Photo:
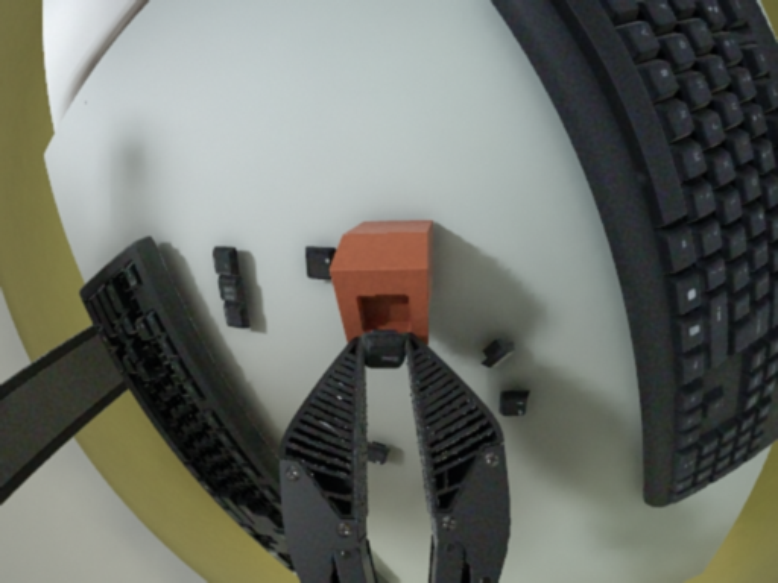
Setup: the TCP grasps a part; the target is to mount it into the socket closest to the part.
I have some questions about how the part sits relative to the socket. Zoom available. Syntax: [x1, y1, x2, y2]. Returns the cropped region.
[310, 220, 470, 380]
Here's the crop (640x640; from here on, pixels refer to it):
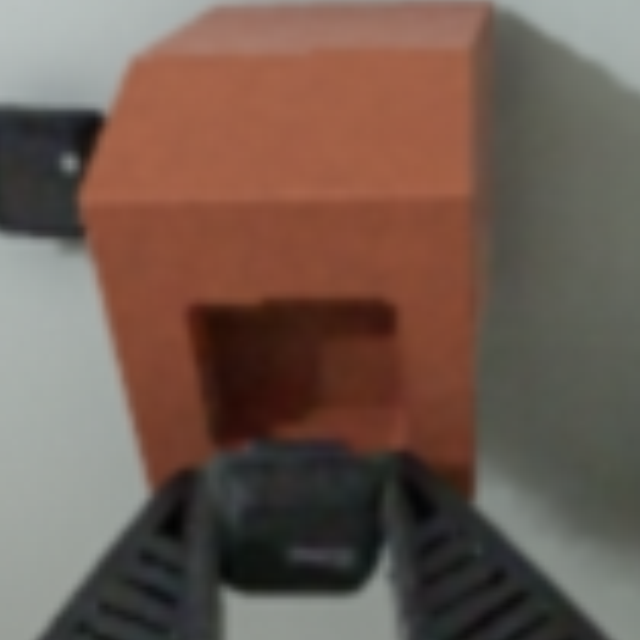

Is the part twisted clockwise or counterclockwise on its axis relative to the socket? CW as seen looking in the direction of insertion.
Clockwise

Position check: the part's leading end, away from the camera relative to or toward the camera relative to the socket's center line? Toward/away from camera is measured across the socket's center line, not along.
Away

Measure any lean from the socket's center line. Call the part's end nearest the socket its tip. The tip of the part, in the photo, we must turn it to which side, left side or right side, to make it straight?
right
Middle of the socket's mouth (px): [298, 379]
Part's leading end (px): [296, 474]
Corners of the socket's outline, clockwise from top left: [183, 302], [395, 300], [405, 450], [212, 449]
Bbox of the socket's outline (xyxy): [183, 300, 405, 450]
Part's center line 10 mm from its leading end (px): [301, 551]
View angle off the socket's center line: 44°
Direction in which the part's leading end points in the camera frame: [-0.05, -0.64, 0.77]
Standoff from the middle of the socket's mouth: 3 mm
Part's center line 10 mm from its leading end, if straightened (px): [286, 550]
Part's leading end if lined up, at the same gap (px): [295, 402]
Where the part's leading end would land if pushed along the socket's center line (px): [299, 452]
